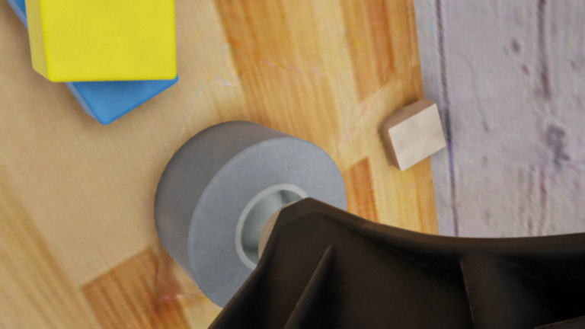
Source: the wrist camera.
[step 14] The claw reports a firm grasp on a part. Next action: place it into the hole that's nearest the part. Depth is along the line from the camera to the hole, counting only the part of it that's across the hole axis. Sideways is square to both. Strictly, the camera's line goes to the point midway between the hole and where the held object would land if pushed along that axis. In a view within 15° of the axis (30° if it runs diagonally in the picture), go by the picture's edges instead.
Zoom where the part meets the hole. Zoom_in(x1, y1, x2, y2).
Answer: zoom_in(170, 110, 360, 300)
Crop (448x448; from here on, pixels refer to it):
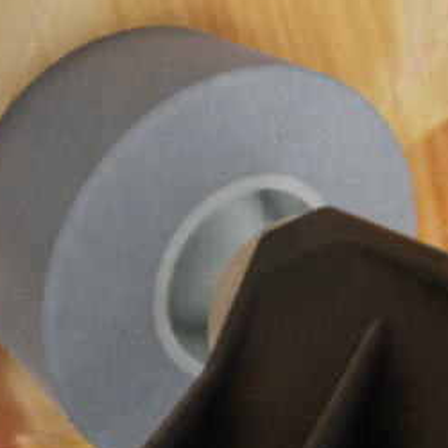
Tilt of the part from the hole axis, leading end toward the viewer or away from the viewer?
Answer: away
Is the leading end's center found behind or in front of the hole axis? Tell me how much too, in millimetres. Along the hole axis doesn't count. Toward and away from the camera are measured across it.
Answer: in front, 6.3 mm
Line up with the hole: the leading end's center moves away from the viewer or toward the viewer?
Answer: away
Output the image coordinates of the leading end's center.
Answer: [300, 312]
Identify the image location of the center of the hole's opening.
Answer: [251, 280]
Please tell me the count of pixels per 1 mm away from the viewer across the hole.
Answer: 4.5
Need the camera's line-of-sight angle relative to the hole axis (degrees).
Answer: 40 degrees
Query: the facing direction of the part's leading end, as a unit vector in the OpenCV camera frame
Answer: [-0.48, -0.15, 0.87]
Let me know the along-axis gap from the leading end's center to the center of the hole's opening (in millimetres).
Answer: 21.0 mm
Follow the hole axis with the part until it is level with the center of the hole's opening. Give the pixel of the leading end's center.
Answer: [227, 263]
